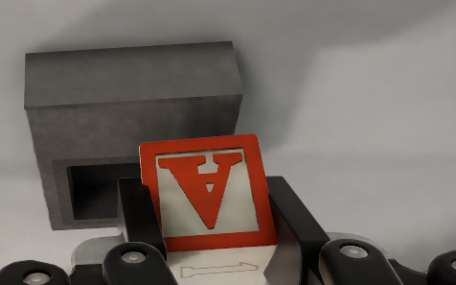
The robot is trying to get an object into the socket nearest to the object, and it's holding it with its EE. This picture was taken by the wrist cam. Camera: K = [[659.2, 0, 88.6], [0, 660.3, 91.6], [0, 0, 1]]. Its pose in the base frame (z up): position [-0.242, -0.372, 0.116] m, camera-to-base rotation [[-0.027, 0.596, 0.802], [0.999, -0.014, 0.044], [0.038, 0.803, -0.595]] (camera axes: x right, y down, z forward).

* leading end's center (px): (196, 166)
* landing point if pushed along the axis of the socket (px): (192, 141)

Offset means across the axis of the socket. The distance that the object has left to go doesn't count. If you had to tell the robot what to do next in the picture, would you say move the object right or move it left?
I'd say move it left.

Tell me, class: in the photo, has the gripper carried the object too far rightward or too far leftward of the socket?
It has carried it too far rightward.
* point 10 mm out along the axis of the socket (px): (129, 221)

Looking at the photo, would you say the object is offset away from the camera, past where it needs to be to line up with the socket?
No

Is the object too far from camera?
No
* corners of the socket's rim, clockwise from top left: (65, 166), (187, 159), (179, 214), (74, 220)
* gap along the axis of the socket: 8 mm

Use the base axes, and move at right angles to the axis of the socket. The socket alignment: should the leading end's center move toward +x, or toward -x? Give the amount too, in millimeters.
29 mm +x

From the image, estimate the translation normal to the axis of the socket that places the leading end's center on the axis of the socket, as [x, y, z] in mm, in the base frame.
[29.0, -16.4, 0.0]

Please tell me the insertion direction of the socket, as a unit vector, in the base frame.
[0.00, 0.00, -1.00]

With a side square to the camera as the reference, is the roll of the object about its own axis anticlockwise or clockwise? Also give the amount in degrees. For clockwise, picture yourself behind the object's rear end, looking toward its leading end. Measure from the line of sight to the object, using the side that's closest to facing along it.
4.4° clockwise

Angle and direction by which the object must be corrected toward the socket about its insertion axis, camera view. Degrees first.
4.2° clockwise

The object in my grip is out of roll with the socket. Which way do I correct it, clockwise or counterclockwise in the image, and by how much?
Clockwise, by 4.2°.

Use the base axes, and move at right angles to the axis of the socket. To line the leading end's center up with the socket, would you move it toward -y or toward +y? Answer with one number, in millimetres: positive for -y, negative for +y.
16
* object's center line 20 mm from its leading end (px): (206, 234)
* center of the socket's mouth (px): (126, 192)
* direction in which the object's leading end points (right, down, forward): [-0.03, -0.81, 0.59]

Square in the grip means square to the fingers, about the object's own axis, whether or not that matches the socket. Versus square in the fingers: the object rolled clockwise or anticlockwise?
anticlockwise
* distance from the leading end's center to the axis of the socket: 33 mm
